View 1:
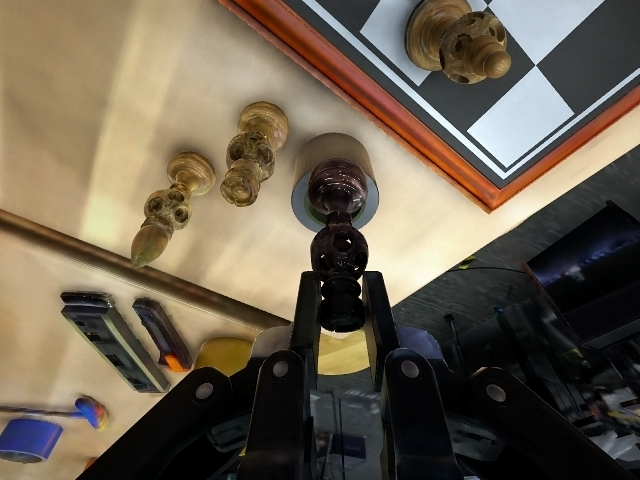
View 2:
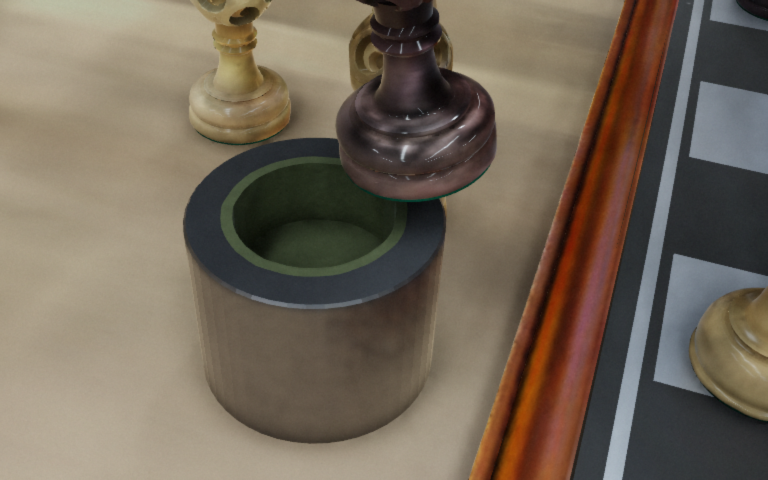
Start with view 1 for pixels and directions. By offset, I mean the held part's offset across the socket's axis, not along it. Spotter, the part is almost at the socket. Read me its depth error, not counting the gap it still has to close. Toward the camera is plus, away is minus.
+20.9 mm
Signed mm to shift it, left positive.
2.1 mm
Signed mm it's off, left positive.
-2.1 mm
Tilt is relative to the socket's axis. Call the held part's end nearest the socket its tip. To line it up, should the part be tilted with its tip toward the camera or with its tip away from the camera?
Tilt it 8° with its tip away from the camera.
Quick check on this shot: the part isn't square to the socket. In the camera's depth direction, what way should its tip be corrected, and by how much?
Away from the camera, 8°
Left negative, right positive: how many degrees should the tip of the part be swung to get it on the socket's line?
-2°
